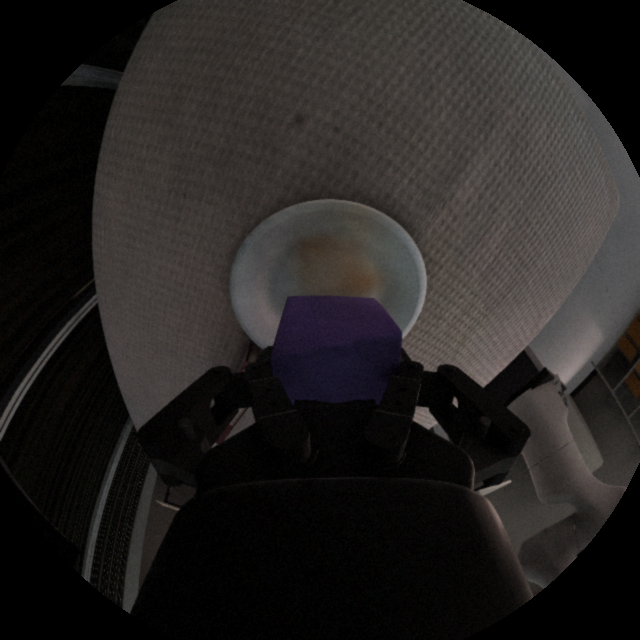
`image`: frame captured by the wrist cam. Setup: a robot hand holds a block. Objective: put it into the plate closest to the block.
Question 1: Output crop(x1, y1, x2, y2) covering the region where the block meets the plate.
crop(200, 170, 530, 500)
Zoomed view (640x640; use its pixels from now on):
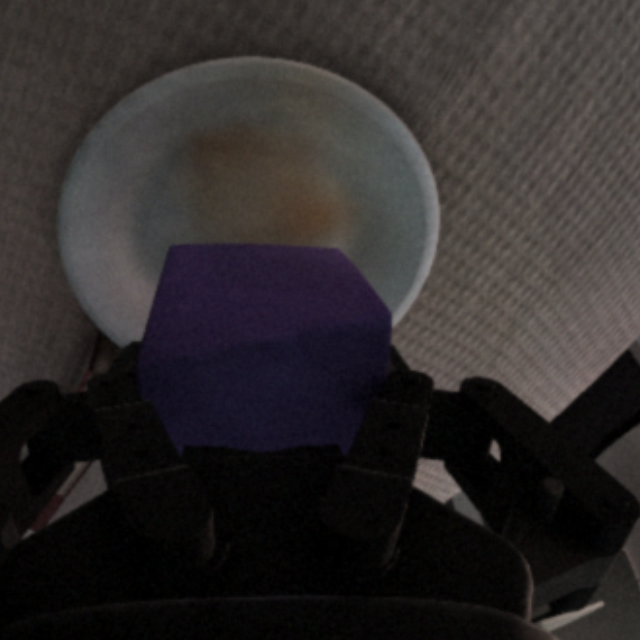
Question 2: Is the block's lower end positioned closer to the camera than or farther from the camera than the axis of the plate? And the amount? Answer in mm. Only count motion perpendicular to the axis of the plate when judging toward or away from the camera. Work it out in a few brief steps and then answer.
Leading end at [251, 320], plate at [245, 259]
Gap along the axis ≈ 28.7 mm
Pushed straight in, it lands at [249, 278]
Its miss has a component of 18.5 px farther from the camera
Scale that way ≈ 1.84 px/mm
Offset = 18.5 / 1.84 = 10.1 mm
=> 10.1 mm farther
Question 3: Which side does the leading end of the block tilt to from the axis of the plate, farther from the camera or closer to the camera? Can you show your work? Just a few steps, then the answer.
Leading end at [251, 320]
50 mm back along its center line: [255, 409]
If it were straight, that would be at [257, 420]
The difference has a component of 10.2 px closer to the camera
At about 1.84 px/mm, that's 10.2 / 1.84 = 5.5 mm
Its tail end leans asin(5.5 / 50) = 6° that way, so its leading end points farther from the camera
=> Farther
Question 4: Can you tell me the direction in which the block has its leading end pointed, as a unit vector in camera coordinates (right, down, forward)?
[0.01, -0.52, 0.85]
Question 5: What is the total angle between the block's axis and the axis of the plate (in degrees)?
6
